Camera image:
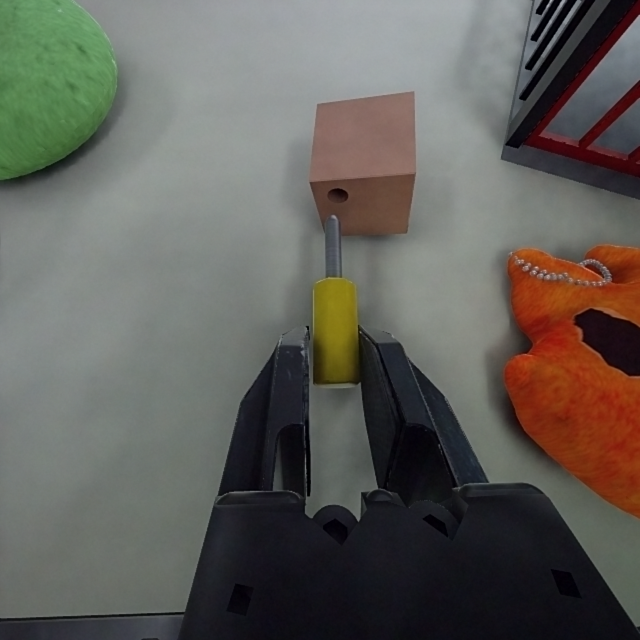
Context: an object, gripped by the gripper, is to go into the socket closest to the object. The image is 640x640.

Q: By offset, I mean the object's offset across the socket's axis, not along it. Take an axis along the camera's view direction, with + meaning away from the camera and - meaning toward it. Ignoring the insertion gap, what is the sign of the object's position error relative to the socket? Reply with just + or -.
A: +
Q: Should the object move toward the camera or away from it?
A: toward
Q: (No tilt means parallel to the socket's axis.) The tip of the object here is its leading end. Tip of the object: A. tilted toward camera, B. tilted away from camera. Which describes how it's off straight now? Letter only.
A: B
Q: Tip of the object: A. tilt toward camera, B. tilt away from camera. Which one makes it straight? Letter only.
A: A
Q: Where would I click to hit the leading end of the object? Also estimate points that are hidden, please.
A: [332, 217]
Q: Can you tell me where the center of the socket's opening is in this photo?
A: [337, 195]
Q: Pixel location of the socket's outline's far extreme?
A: [337, 203]
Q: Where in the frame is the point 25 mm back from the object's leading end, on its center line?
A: [333, 277]
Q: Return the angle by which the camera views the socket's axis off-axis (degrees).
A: 50
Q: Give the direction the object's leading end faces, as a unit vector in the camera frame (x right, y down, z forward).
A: [0.00, -0.95, 0.32]
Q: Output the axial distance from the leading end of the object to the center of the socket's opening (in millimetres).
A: 7.5
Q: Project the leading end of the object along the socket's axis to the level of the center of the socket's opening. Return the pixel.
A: [333, 201]
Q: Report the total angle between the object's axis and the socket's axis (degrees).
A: 5
